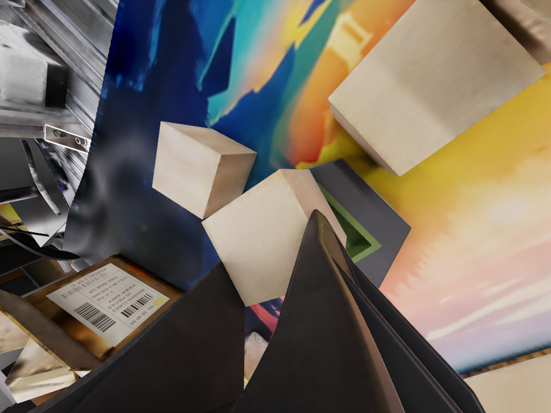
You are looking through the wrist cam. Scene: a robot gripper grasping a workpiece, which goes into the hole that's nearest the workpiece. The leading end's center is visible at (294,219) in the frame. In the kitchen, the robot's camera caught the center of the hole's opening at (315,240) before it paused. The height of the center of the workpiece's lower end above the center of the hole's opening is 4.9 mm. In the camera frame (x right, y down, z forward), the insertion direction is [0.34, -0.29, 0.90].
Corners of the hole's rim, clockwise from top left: (268,236), (317,190), (372,245), (313,282)
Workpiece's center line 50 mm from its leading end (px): (267,241)
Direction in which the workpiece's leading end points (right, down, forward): [0.40, -0.18, 0.90]
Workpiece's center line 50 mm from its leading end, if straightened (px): (272,251)
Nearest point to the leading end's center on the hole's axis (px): (314,243)

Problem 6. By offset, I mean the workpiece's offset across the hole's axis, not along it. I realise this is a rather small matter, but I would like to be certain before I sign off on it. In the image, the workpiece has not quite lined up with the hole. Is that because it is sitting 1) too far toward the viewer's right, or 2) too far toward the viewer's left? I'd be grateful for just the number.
2

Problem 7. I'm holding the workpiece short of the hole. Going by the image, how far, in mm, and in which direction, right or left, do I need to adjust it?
23 mm, right

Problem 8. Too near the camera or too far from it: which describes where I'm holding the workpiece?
Too near the camera.

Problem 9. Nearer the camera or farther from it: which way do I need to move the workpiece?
Farther from it.

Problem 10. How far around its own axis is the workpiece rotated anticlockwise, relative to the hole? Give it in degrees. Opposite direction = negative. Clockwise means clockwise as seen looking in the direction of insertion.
-14

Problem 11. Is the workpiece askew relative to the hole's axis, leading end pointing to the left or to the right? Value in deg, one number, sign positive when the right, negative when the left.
6

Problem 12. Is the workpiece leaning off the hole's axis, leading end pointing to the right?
Yes

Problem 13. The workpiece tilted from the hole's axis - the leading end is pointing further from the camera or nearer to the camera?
Further

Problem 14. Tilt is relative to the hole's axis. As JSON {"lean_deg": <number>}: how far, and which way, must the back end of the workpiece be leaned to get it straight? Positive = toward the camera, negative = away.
{"lean_deg": -4}
